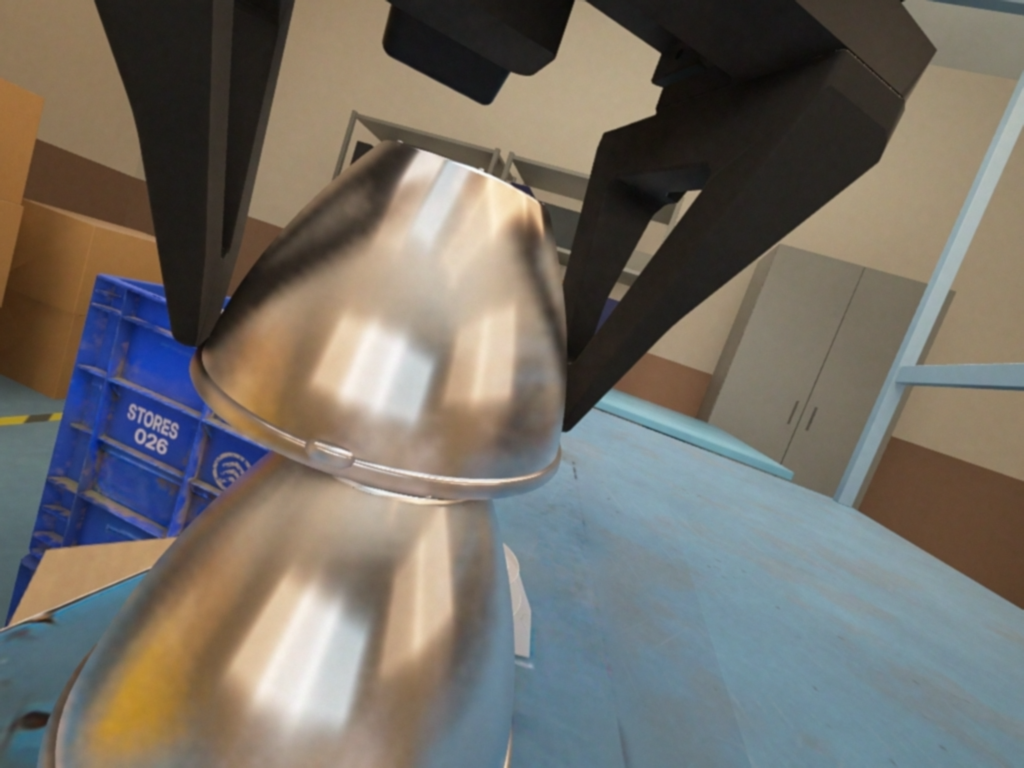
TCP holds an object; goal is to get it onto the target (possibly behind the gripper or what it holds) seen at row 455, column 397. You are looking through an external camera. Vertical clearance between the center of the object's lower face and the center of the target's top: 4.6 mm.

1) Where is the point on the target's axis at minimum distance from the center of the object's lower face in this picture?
(406, 429)

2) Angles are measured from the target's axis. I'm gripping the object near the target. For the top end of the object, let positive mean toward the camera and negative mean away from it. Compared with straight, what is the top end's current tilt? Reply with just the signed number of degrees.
7

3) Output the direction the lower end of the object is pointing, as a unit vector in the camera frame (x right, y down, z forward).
[-0.35, 0.91, 0.23]

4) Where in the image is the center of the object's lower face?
(396, 399)

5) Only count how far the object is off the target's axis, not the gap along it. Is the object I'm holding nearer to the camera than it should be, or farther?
It's farther than it should be.

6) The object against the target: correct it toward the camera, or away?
toward the camera

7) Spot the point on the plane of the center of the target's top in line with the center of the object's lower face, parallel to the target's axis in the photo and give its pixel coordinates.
(390, 420)
